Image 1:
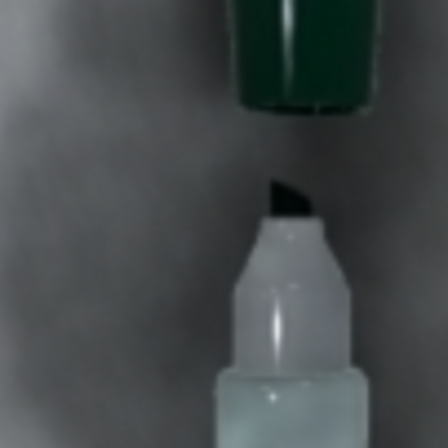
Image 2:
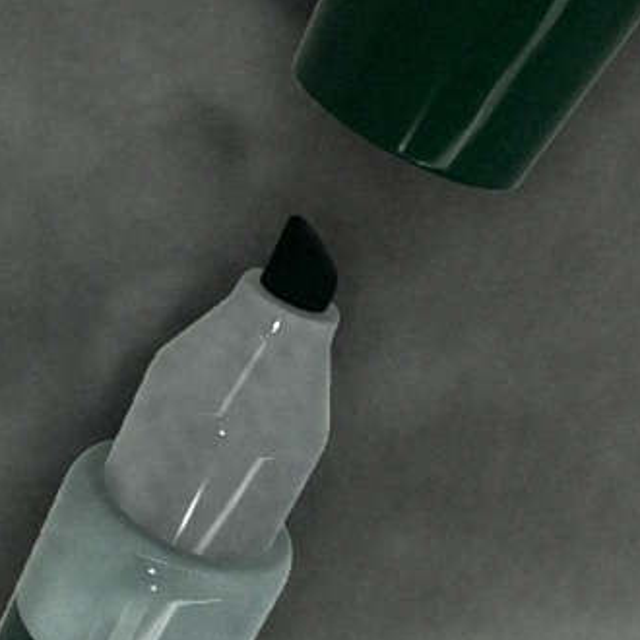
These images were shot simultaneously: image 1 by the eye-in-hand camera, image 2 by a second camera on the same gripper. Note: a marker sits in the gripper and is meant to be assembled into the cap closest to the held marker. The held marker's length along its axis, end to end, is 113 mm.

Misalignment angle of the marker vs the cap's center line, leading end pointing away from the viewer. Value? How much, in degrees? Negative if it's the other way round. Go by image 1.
4
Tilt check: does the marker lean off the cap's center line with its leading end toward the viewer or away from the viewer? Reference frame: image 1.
Away
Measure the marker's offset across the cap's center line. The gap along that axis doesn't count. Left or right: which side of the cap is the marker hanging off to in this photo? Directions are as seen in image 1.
left
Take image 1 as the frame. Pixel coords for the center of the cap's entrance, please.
(304, 110)
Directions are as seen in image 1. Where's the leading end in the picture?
(283, 178)
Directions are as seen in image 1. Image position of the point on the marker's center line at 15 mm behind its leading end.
(283, 310)
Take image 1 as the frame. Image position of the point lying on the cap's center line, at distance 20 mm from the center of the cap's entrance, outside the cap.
(302, 285)
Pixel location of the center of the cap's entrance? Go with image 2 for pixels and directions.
(404, 123)
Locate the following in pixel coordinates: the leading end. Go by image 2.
(310, 222)
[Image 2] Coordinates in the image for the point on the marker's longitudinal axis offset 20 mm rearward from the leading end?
(185, 476)
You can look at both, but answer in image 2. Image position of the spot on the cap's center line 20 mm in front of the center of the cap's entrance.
(257, 384)
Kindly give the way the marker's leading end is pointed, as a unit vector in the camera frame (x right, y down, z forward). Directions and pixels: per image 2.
[0.37, -0.80, -0.47]
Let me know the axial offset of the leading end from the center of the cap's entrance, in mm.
7.9
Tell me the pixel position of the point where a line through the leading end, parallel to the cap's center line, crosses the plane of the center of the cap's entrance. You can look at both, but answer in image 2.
(372, 111)
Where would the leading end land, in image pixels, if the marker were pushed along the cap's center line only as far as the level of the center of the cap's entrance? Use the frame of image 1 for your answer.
(283, 110)
